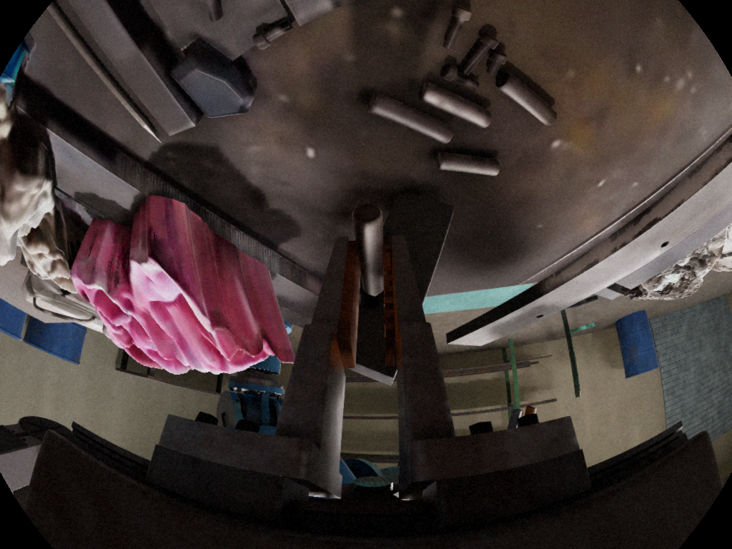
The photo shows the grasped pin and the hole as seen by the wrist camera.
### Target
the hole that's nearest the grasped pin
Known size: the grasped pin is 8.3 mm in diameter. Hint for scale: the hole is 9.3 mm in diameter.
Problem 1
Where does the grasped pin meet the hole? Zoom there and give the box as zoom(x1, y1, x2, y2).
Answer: zoom(330, 220, 430, 320)
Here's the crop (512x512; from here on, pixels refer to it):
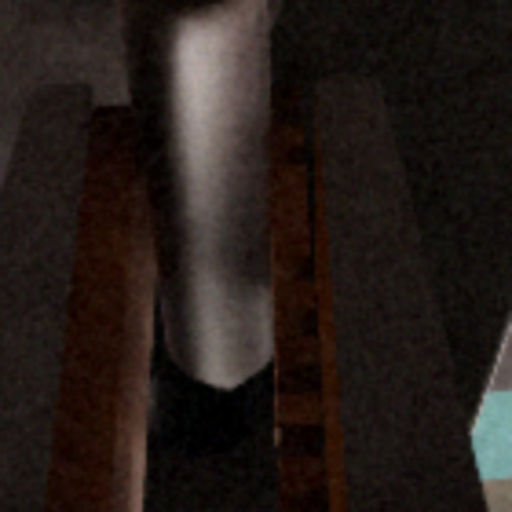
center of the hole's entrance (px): (203, 401)
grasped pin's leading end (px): (225, 376)
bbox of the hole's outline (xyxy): [145, 349, 261, 456]
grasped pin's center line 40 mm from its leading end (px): (192, 8)
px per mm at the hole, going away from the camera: 11.4
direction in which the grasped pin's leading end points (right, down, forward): [0.07, 0.57, 0.82]
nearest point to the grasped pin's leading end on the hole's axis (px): (201, 378)
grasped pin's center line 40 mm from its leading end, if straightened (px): (206, 73)
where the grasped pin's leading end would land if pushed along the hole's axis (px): (227, 400)
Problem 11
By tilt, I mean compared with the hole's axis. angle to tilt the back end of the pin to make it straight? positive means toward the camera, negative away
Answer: +7°
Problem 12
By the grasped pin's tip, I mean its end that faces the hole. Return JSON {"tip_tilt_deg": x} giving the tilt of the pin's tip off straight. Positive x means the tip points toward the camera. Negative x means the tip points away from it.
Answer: {"tip_tilt_deg": 7}
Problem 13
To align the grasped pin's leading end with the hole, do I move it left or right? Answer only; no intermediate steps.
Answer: left
